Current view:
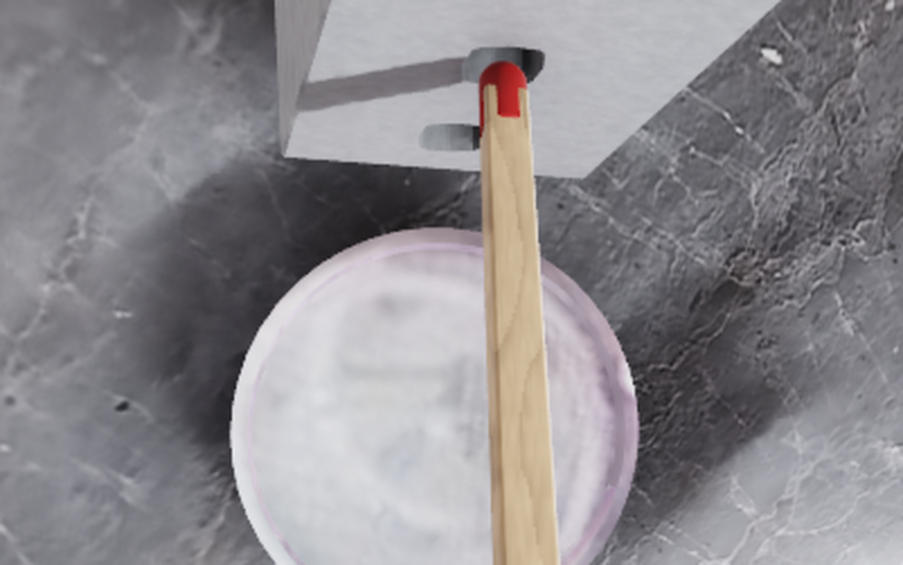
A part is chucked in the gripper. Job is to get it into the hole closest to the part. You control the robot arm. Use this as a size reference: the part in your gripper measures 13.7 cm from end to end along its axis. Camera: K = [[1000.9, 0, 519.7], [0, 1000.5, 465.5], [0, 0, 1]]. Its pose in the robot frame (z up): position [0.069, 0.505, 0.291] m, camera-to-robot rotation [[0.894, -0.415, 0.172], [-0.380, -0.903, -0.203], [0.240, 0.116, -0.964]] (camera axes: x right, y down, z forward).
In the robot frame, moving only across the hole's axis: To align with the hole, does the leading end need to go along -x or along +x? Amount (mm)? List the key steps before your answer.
Move right ≈ 0.2 mm, along [0.91, -0.33, 0.24]
Move farther from the camera ≈ 1.9 mm, along [0.15, -0.27, -0.95]
x: 0.2 × 0.91 + 1.9 × 0.15 = 0.5 mm
So: +x, 0.5 mm
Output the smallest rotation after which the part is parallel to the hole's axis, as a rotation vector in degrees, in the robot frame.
[23, -8, 6]
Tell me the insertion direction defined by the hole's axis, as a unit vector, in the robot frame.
[0.37, 0.91, -0.20]
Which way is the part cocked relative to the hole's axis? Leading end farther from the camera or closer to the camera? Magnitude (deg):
farther, 26 degrees
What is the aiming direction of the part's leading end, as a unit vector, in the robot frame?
[0.41, 0.70, -0.59]
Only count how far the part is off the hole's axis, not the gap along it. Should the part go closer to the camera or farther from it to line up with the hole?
Farther
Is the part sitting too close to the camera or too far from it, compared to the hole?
Too close
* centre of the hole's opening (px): (503, 66)
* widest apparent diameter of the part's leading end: 39 px
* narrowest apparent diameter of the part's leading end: 33 px
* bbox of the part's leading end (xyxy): [482, 53, 521, 86]
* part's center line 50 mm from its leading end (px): (514, 338)
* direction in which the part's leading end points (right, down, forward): [-0.04, -0.87, 0.50]
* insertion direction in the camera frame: [-0.06, -1.00, 0.07]
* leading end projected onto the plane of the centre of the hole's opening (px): (501, 60)
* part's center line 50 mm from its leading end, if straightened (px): (520, 400)
